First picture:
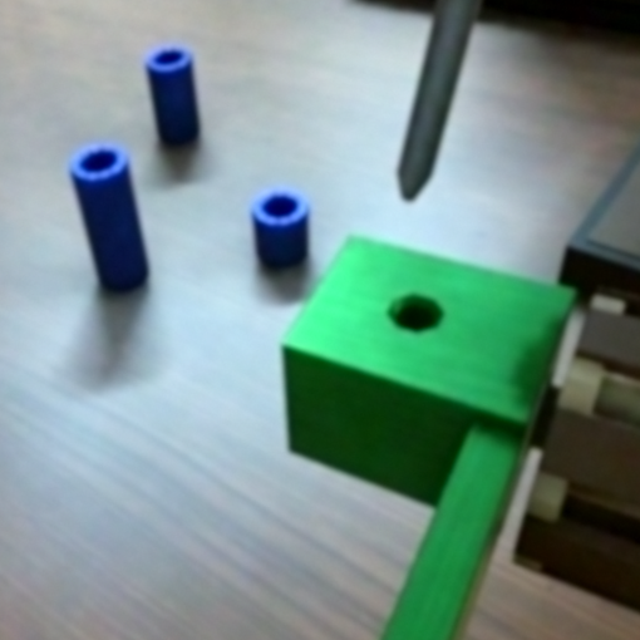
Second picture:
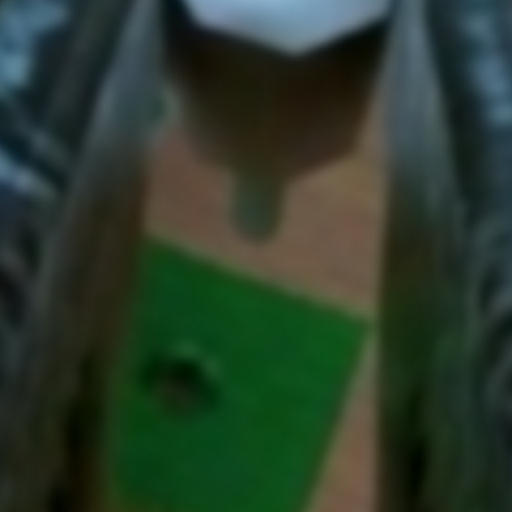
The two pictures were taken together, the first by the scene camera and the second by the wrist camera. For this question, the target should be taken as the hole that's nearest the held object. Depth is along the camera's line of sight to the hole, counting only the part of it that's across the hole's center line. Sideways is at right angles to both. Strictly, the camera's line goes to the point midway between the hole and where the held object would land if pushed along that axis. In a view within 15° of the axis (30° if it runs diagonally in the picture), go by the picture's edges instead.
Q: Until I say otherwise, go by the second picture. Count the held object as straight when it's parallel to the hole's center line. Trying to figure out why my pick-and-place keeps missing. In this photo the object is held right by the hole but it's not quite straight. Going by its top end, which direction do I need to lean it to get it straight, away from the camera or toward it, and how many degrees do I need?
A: Away from the camera, 7°
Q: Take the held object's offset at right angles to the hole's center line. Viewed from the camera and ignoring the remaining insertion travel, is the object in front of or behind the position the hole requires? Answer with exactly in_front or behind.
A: behind
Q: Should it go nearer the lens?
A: Yes
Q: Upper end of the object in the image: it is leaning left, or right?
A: left
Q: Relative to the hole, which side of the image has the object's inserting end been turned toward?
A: Right
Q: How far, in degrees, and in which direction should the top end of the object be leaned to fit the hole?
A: 6° to the right
